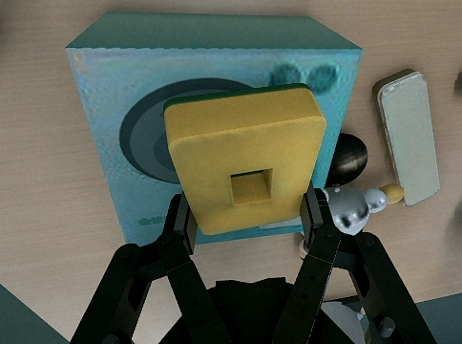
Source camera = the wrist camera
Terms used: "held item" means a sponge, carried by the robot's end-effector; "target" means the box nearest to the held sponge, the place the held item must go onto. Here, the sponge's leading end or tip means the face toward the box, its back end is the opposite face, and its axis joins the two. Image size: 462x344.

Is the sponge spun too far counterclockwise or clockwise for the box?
Counterclockwise

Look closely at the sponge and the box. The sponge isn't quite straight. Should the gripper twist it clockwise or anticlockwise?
clockwise

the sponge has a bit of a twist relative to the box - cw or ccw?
ccw

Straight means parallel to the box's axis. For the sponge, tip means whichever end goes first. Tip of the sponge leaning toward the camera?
Yes

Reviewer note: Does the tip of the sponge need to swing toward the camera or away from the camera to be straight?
The tip needs to swing 19.4° away from the camera.

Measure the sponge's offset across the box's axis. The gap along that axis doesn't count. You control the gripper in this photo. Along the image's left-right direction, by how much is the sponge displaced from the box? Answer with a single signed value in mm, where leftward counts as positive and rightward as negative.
-10.8 mm

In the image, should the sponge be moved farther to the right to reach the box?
No

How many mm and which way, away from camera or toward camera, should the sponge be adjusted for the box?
19.3 mm away from the camera.
